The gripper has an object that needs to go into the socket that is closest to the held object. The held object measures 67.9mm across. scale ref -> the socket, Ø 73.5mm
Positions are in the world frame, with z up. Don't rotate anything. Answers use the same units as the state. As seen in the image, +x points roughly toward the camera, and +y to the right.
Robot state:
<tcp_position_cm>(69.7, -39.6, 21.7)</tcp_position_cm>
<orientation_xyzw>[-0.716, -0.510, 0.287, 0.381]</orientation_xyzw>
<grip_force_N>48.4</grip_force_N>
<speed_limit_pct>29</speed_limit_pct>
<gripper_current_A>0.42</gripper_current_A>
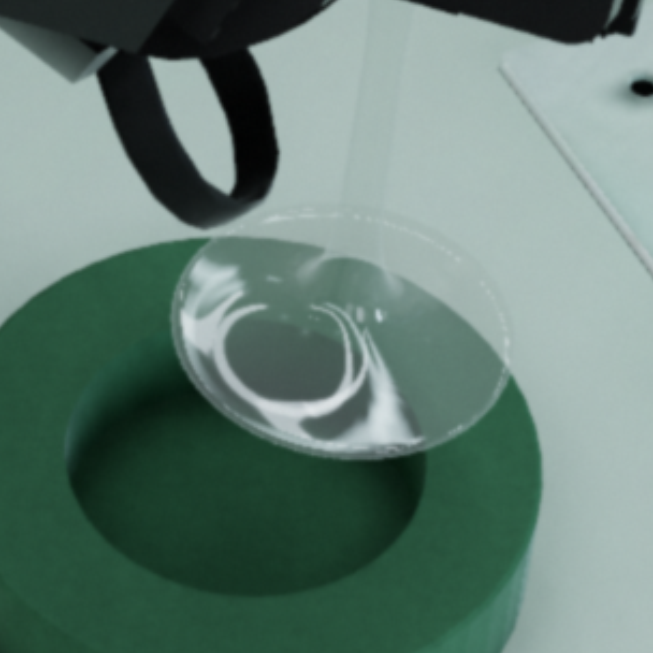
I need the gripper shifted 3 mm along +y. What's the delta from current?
(0.0, 0.3, 0.0)
